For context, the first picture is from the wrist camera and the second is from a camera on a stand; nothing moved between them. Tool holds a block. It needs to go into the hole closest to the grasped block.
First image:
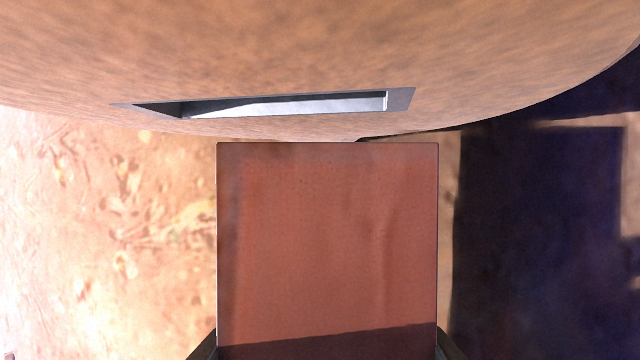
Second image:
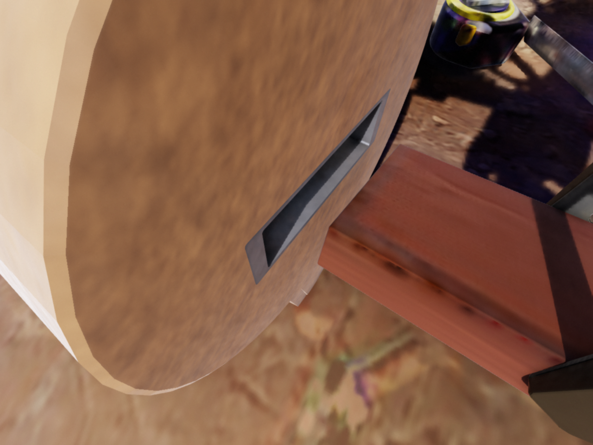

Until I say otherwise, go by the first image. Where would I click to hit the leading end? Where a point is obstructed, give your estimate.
x=326, y=144

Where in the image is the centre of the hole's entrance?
x=262, y=107

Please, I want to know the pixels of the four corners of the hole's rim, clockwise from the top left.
x=129, y=104, x=388, y=90, x=386, y=110, x=180, y=118

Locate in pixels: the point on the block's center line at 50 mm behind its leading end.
x=326, y=306

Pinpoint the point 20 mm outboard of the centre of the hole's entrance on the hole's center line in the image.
x=262, y=184

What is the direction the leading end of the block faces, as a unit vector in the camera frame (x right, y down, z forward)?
[0.00, -1.00, -0.02]

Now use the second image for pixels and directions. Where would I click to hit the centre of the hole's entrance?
x=330, y=176

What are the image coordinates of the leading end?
x=363, y=195

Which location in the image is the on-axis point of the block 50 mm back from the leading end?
x=508, y=268

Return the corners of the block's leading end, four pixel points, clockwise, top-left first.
x=399, y=142, x=384, y=177, x=315, y=264, x=328, y=226

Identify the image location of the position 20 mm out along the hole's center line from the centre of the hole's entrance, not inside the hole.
x=392, y=207

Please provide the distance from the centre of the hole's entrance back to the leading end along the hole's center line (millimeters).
8.2 mm

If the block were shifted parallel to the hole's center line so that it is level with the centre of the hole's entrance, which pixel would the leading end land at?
x=343, y=186

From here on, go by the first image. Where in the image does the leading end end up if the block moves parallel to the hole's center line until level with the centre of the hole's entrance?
x=326, y=118

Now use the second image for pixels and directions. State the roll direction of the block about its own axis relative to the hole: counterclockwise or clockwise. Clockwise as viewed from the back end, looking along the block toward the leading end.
clockwise

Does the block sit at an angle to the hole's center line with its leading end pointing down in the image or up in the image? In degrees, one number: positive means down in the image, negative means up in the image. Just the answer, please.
0

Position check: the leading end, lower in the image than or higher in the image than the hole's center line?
lower

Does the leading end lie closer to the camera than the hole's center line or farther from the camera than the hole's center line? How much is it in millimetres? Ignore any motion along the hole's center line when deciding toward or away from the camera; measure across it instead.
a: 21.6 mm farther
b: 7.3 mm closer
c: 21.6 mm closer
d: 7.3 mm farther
a

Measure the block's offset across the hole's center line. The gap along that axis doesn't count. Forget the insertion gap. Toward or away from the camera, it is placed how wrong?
Too far away from the camera
